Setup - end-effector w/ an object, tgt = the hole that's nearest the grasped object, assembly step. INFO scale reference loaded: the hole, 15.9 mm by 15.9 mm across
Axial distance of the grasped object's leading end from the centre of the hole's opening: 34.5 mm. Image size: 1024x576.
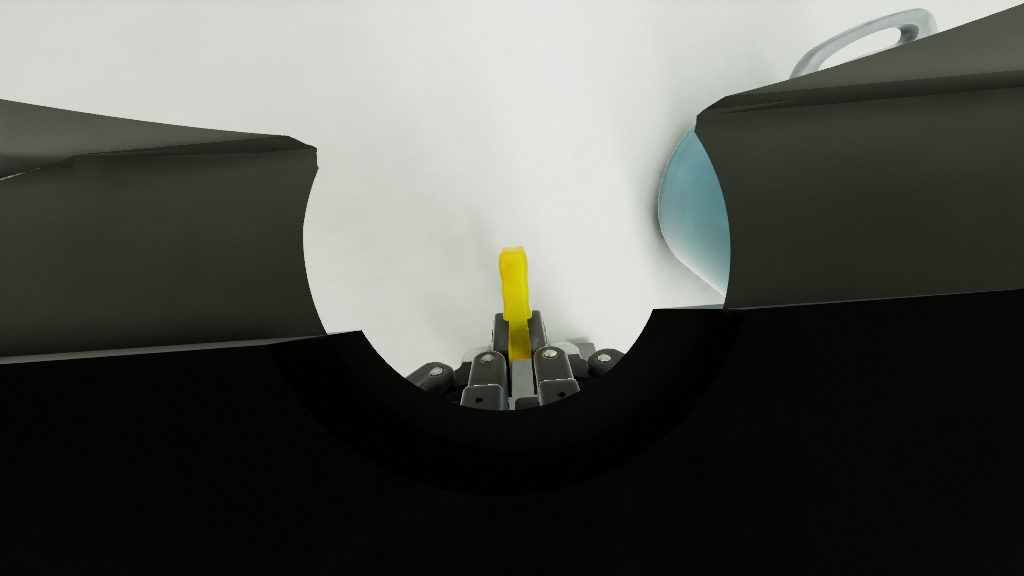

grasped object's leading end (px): (520, 355)
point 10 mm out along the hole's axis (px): (528, 391)
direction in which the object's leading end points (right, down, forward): [0.08, 0.91, 0.40]
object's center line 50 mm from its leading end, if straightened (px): (512, 256)
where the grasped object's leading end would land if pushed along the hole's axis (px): (525, 412)

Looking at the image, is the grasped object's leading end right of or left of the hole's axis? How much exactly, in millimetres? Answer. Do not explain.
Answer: left, 2 mm

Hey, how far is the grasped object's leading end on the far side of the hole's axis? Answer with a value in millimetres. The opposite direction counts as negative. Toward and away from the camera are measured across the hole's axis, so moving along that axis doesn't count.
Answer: -4

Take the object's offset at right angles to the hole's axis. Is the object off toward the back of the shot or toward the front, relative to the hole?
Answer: Toward the front
